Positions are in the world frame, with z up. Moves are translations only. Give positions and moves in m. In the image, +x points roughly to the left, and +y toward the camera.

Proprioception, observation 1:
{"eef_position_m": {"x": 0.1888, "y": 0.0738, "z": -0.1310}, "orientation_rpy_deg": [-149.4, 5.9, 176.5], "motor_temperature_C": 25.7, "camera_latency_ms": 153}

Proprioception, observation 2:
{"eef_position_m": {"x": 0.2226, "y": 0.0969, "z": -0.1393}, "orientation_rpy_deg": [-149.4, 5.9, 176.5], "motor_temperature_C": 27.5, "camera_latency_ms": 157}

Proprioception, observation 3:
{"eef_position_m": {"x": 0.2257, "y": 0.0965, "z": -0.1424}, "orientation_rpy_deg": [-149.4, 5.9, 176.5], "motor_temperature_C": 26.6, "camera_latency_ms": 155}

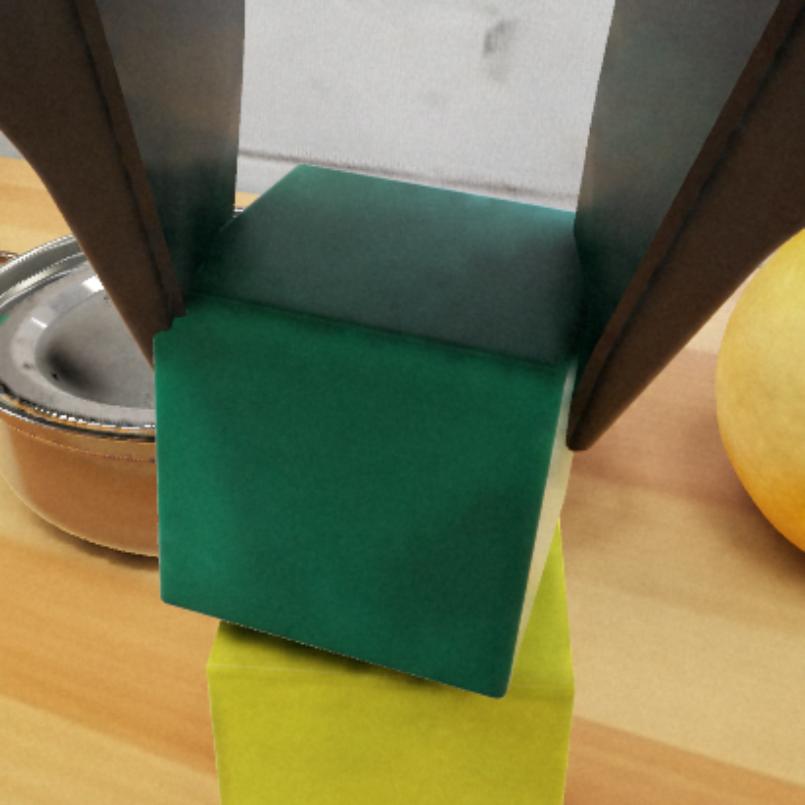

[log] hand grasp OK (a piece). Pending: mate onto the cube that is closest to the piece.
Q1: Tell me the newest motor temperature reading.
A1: 26.6 C
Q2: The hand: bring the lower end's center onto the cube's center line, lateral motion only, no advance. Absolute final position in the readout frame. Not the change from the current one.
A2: {"x": 0.2238, "y": 0.0963, "z": -0.1424}
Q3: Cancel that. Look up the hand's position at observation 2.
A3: {"x": 0.2226, "y": 0.0969, "z": -0.1393}
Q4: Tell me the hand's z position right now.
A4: -0.1424
